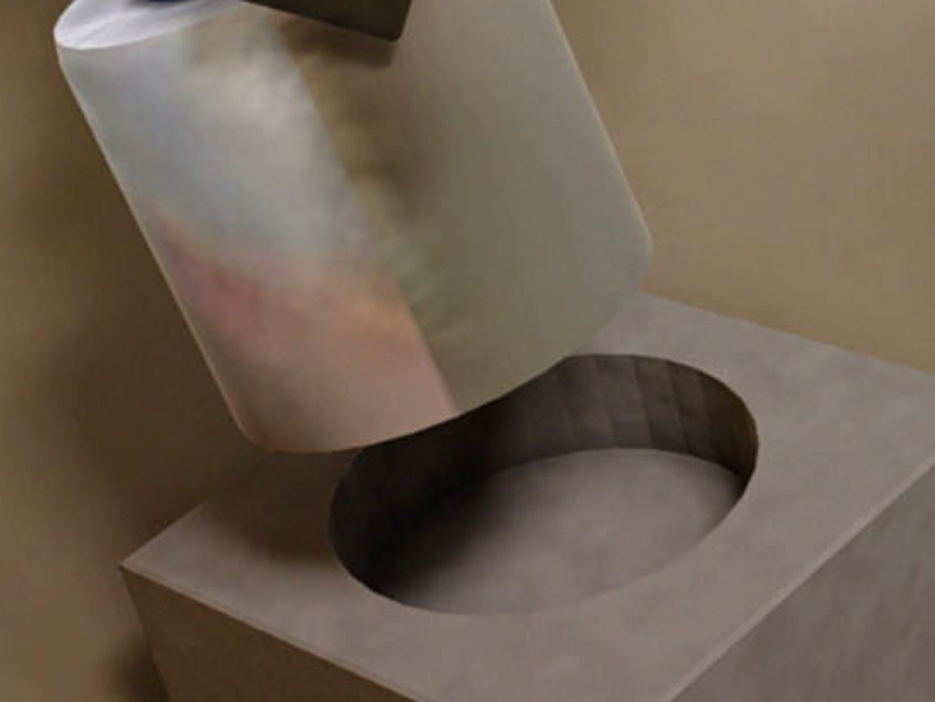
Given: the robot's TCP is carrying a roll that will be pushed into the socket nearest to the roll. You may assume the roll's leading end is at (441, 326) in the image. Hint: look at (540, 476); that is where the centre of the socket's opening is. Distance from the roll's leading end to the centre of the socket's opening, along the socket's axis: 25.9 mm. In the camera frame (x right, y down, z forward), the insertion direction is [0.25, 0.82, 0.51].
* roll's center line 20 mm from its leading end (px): (377, 186)
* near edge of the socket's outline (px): (577, 601)
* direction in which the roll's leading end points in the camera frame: [0.40, 0.84, 0.38]
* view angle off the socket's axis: 57°
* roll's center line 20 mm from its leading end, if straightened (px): (402, 187)
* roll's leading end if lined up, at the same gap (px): (495, 308)
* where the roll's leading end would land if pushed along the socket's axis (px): (489, 493)
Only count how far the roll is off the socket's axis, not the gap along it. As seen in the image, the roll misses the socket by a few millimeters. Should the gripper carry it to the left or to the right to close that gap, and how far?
To the right, 7 mm
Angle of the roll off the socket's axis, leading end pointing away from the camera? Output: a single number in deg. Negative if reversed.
-8
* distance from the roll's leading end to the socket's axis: 7 mm
